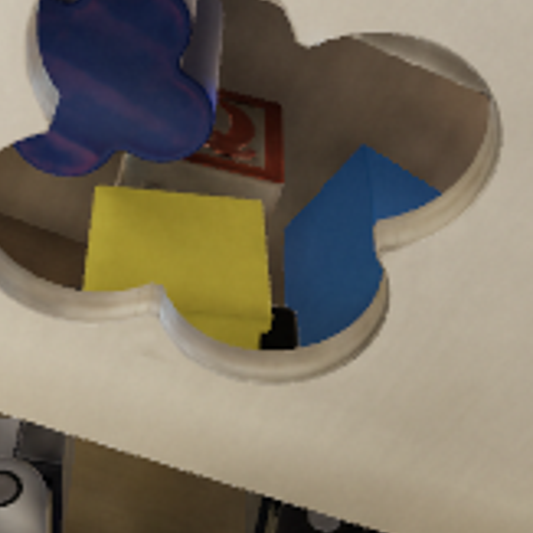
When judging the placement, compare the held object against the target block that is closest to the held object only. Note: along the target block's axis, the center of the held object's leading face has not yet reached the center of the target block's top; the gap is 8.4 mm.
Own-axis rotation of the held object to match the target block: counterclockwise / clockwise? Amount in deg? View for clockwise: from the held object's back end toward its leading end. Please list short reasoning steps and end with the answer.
Across its leading end, its midline runs from [90, 246] to [249, 261]
Matched to the target block, that would run from [91, 239] to [247, 268]
So it's rolled about 7° counterclockwise
Final answer: clockwise, 7°
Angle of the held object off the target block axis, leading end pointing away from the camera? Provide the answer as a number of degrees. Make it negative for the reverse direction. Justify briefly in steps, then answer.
Leading end at [170, 254]
10 mm back along its center line: [169, 291]
If it were straight, that would be at [166, 289]
The difference has a component of 1.9 px farther from the camera
At about 4.23 px/mm, that's 1.9 / 4.23 = 0.4 mm
Its back end leans asin(0.4 / 10) = 2° that way, so its leading end points closer to the camera
Final answer: -2
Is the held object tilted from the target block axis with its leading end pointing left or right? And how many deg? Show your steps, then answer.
Leading end at [170, 254]
10 mm back along its center line: [169, 291]
If it were straight, that would be at [166, 289]
The difference has a component of 3.5 px right
At about 5.6 px/mm, that's 3.5 / 5.6 = 0.6 mm
Its back end leans asin(0.6 / 10) = 3° that way, so its leading end points left
Final answer: left, 3°
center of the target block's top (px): [188, 228]
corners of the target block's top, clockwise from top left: [128, 145], [285, 183], [241, 302], [97, 270]
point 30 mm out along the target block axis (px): [177, 335]
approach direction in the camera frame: [0.03, -0.60, 0.80]
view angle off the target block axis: 37°
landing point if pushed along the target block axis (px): [173, 226]
